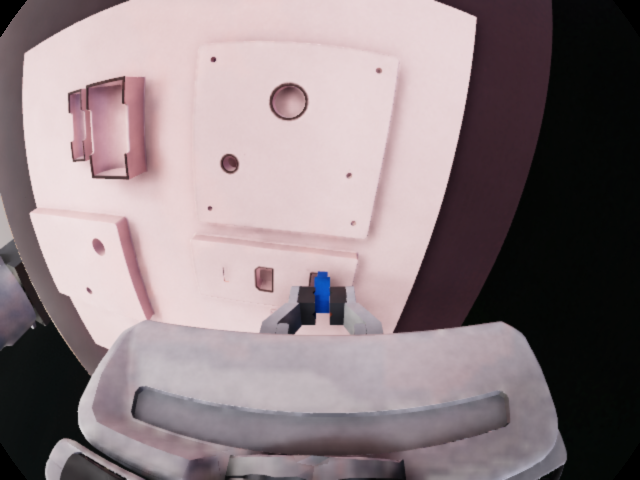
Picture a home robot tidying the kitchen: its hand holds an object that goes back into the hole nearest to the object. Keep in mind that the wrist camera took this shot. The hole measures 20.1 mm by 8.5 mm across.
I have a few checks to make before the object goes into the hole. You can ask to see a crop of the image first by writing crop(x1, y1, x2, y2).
crop(280, 230, 380, 330)
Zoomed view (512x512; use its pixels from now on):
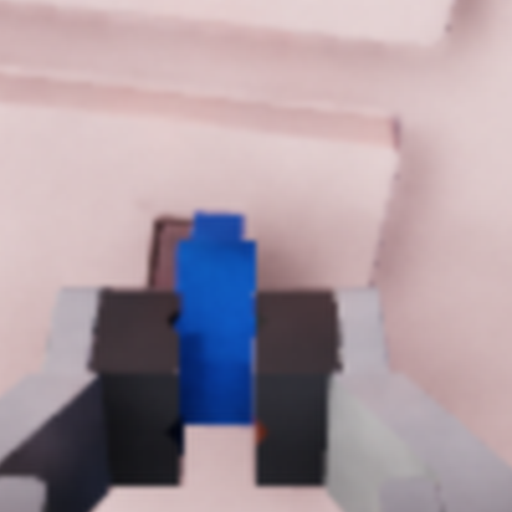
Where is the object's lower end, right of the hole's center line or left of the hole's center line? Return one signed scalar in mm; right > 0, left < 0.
4.5
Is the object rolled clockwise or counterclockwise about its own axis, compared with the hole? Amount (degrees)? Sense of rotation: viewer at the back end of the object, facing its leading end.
8° counterclockwise
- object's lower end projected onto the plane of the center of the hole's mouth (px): (219, 231)
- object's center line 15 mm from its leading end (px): (216, 340)
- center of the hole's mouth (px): (185, 285)
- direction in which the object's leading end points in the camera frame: [0.03, -0.41, 0.91]
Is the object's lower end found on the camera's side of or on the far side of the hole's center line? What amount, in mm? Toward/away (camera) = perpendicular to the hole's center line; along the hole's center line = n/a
9.4 mm to the camera's side
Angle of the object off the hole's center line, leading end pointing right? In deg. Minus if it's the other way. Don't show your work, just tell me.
1
